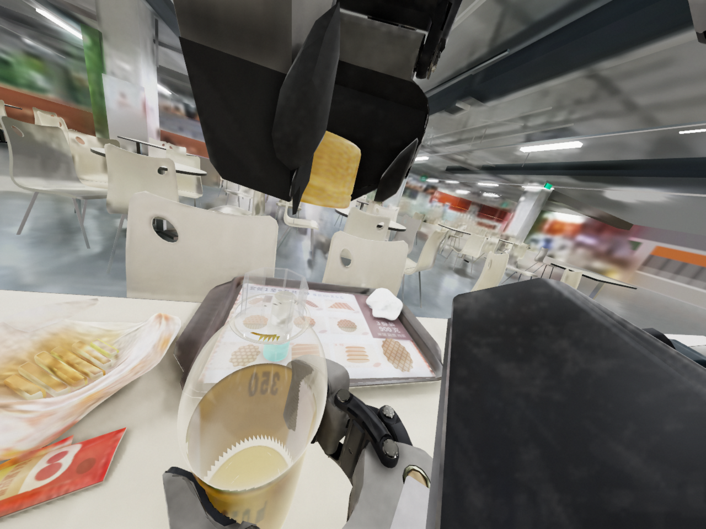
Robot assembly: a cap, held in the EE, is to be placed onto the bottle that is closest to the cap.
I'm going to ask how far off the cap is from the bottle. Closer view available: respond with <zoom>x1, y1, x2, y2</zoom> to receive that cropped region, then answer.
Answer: <zoom>210, 120, 430, 340</zoom>
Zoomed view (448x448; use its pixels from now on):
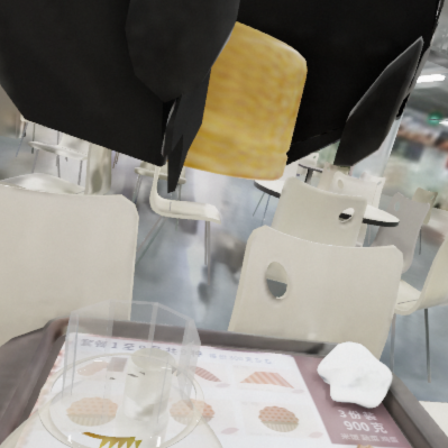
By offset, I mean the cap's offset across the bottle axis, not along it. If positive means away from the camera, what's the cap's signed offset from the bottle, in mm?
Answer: -1.6 mm
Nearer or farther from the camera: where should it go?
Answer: farther
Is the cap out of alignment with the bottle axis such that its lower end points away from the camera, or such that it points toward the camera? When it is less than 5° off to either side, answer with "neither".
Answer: neither
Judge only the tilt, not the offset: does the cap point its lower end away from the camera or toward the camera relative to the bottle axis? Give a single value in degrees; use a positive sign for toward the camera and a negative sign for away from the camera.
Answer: -1
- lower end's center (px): [191, 153]
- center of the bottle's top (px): [137, 327]
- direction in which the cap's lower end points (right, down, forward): [-0.26, 0.89, 0.37]
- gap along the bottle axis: 32.5 mm
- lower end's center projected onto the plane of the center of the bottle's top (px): [160, 334]
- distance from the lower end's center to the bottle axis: 4.4 mm
